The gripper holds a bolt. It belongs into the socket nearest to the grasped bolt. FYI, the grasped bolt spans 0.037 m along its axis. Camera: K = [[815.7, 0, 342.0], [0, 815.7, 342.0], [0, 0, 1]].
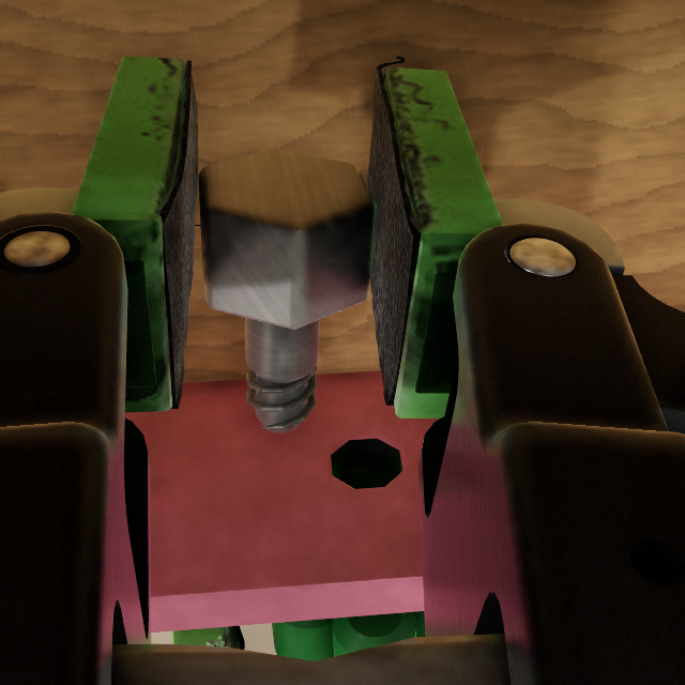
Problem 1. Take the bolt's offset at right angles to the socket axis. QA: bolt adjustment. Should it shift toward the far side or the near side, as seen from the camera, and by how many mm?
Far side, 7 mm
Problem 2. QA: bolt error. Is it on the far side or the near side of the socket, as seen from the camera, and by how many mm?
Near side, 7 mm
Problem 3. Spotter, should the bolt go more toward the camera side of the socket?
No
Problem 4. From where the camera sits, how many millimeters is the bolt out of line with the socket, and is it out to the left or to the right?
13 mm, to the left
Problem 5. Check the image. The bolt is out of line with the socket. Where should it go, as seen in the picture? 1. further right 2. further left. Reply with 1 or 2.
1
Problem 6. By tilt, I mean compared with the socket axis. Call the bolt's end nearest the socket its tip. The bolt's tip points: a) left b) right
a
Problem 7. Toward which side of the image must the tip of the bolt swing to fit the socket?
Right
